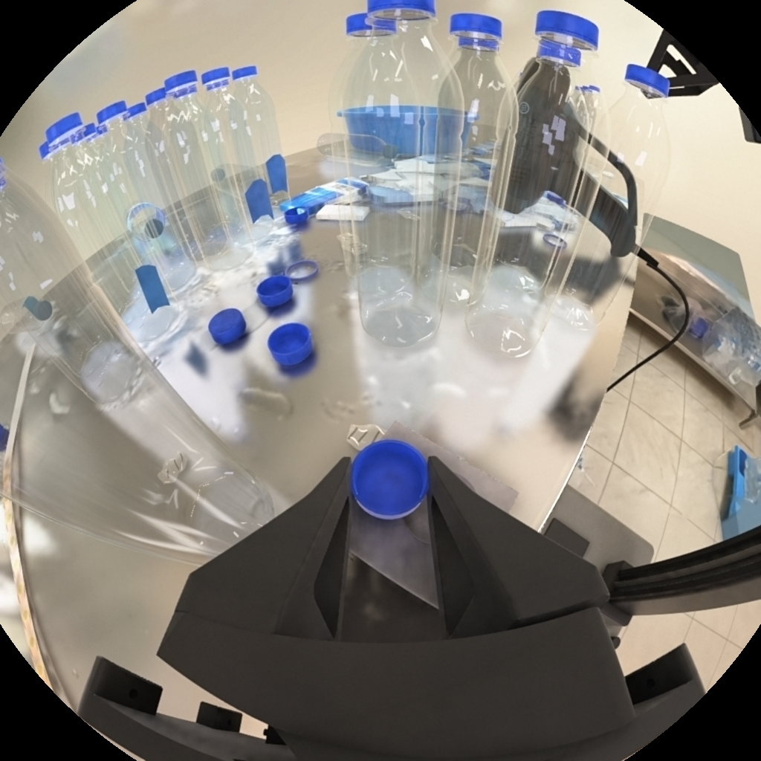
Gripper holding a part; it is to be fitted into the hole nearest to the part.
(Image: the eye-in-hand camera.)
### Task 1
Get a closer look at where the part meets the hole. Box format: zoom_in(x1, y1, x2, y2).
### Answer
zoom_in(270, 300, 590, 620)
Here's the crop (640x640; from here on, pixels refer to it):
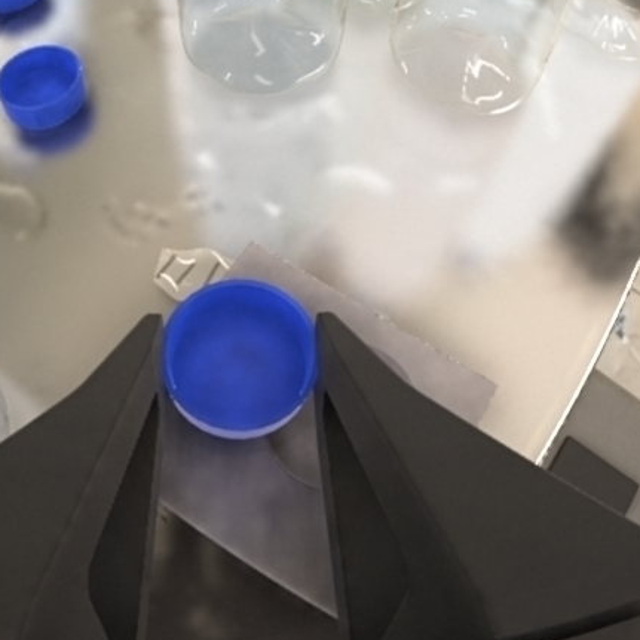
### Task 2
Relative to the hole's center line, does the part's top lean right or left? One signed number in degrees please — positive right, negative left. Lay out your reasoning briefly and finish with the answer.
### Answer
Lower end at (238, 368)
10 mm back along its center line: (239, 353)
If it were straight, that would be at (238, 352)
The difference has a component of 1.4 px right
At about 5.41 px/mm, that's 1.4 / 5.41 = 0.3 mm
Its top leans asin(0.3 / 10) = 2° that way, so its lower end points left
So: +2
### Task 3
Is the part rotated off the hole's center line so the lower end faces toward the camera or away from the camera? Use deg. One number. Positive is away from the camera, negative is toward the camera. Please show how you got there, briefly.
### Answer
If it were straight, the part would be seen about 17° from end-on
It's seen about 16° from end-on
Its top leans 17 - 16 = 1° toward the camera, so its lower end points away from the camera
So: +1
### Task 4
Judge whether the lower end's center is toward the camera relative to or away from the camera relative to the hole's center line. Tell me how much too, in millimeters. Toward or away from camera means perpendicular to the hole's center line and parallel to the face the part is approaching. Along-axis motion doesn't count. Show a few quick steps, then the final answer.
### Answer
Lower end at (238, 368), hole at (342, 413)
Gap along the axis ≈ 3.0 mm
Pushed straight in, it lands at (238, 372)
Its miss has a component of 13.1 px away from the camera
Scale that way ≈ 4.74 px/mm
Offset = 13.1 / 4.74 = 2.8 mm
So: 2.8 mm away
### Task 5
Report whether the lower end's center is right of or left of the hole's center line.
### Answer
left
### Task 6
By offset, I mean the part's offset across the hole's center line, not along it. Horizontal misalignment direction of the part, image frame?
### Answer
left
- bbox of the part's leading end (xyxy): [166, 301, 311, 439]
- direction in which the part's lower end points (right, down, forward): [0.01, 0.57, 0.82]
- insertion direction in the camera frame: [0.03, 0.59, 0.81]
